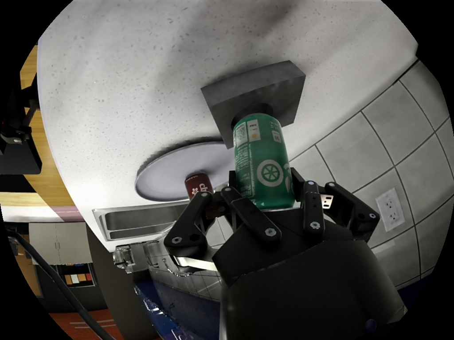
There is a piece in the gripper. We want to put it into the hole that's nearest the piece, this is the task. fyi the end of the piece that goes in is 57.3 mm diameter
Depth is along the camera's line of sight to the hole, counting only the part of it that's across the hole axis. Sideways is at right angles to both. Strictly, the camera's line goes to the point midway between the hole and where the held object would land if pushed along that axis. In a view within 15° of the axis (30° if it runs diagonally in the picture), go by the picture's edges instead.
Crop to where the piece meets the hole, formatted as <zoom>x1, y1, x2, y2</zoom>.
<zoom>180, 60, 360, 240</zoom>
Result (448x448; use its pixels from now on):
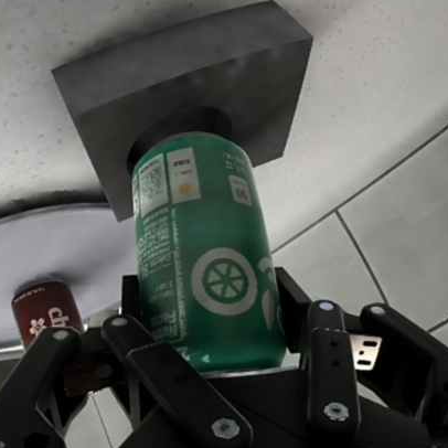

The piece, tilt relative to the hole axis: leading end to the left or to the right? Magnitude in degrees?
Right, 17°

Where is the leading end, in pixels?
(190, 162)

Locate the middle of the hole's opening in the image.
(180, 148)

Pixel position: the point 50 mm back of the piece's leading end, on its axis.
(203, 255)

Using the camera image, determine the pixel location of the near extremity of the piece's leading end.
(175, 132)

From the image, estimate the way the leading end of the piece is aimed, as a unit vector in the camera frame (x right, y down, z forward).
[-0.03, -0.93, 0.37]

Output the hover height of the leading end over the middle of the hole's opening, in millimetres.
9.5 mm

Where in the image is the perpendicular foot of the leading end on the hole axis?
(189, 163)

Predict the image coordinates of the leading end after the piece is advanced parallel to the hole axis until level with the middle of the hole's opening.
(181, 148)
